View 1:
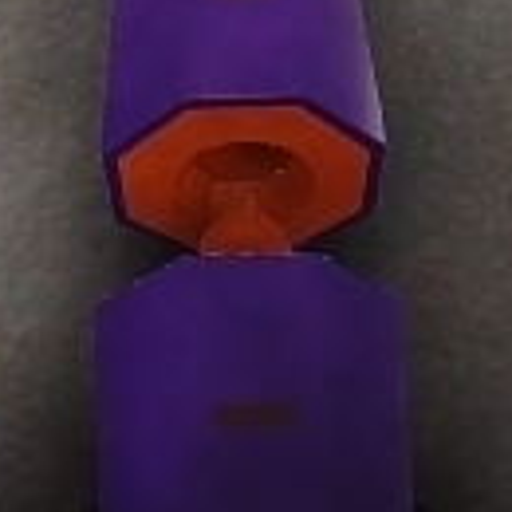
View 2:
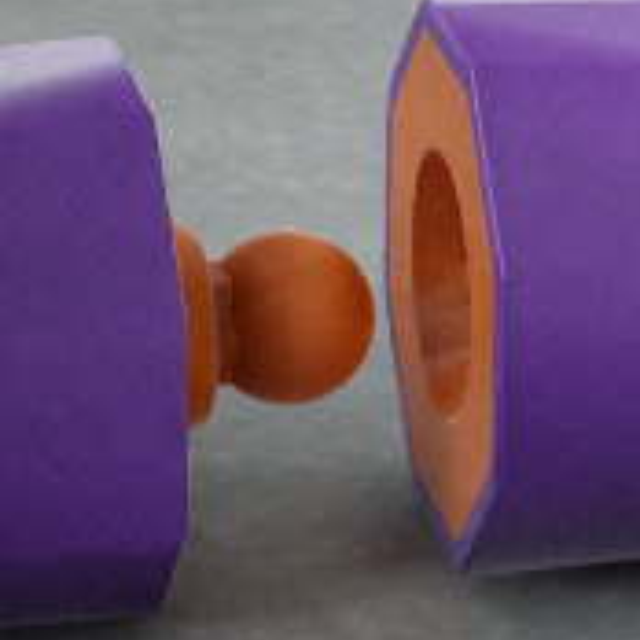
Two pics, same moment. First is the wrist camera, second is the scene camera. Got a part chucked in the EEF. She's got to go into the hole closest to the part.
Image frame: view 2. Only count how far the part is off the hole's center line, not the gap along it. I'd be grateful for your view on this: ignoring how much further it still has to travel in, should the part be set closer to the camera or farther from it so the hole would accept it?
closer

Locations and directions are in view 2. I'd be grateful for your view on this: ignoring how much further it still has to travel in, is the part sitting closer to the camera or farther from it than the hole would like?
farther

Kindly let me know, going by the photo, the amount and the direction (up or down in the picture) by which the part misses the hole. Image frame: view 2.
Down, 1.4 mm

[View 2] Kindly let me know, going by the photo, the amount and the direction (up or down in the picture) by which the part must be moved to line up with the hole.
Up, 1.4 mm
